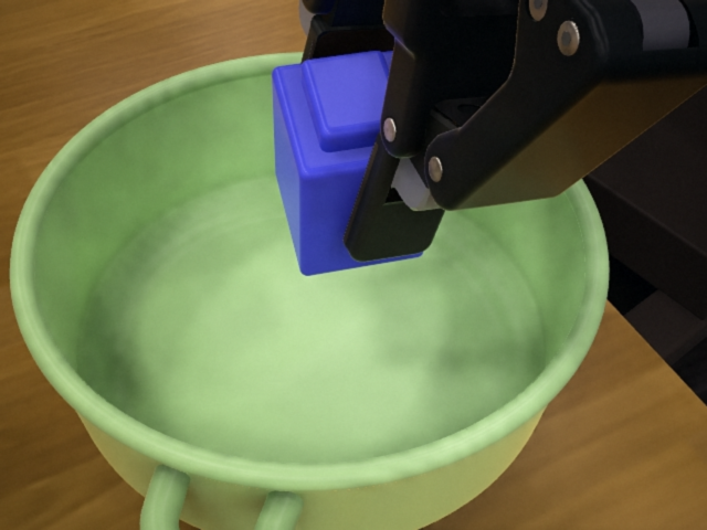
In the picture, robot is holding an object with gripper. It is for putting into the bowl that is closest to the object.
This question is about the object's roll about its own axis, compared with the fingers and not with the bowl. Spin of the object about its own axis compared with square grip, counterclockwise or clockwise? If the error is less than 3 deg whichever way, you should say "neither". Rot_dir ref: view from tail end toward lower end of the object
clockwise

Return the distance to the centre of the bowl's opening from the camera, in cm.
27.9 cm

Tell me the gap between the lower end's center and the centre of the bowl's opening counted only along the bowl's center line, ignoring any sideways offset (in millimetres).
4.4 mm

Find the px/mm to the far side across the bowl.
2.7

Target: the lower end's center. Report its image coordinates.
(347,215)

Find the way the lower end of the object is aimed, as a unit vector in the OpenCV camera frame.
[-0.04, 0.59, 0.81]

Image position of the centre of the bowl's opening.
(311,224)

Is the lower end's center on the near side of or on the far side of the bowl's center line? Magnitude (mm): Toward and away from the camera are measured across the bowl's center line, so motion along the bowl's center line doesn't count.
near side, 1.0 mm

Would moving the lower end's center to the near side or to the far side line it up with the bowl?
far side

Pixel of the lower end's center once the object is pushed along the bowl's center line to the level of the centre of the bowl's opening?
(347,227)

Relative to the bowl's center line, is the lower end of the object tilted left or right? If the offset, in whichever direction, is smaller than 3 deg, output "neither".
neither

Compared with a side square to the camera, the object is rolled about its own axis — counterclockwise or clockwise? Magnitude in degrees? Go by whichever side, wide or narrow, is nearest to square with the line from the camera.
counterclockwise, 15 deg

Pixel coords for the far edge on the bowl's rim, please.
(316,57)

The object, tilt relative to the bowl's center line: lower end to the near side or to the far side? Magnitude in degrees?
far side, 7 deg

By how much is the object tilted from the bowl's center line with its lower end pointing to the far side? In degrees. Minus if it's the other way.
+7

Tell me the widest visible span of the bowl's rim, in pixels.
562 px

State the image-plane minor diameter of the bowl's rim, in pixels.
402 px
